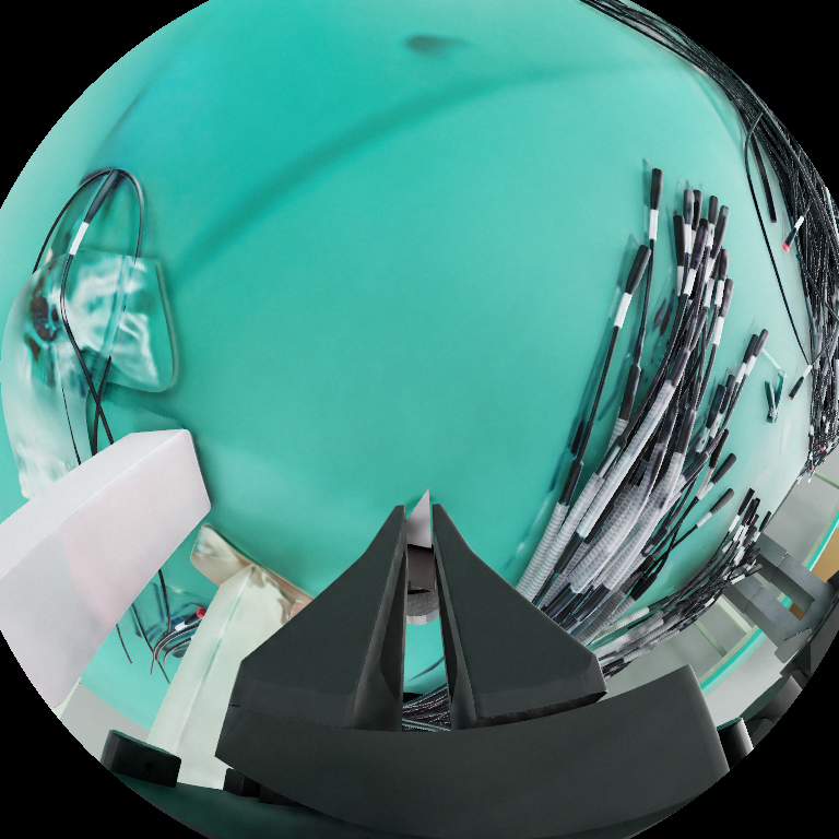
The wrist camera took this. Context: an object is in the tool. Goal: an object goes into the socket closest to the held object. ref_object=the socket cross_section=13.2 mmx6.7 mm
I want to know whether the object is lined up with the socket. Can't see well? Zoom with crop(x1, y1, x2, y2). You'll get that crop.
crop(360, 520, 470, 630)
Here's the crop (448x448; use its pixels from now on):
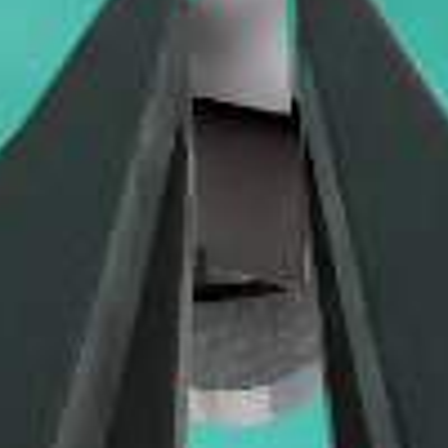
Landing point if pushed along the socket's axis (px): [261, 269]
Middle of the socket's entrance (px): [225, 270]
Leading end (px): [261, 266]
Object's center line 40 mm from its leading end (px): [243, 58]
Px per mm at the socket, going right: 9.7
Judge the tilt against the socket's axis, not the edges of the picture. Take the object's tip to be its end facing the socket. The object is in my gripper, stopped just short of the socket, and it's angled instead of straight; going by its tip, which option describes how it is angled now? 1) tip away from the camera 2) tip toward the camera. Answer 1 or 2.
2
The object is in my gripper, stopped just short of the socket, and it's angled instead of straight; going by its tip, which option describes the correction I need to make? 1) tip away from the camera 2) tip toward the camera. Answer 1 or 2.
1
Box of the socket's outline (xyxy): [159, 234, 293, 307]
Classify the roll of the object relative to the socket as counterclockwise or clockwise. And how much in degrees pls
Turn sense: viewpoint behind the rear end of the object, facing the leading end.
Clockwise, 23°
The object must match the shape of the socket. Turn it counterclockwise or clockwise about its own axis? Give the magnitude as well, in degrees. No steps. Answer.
Counterclockwise, 23°
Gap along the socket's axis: 1 mm
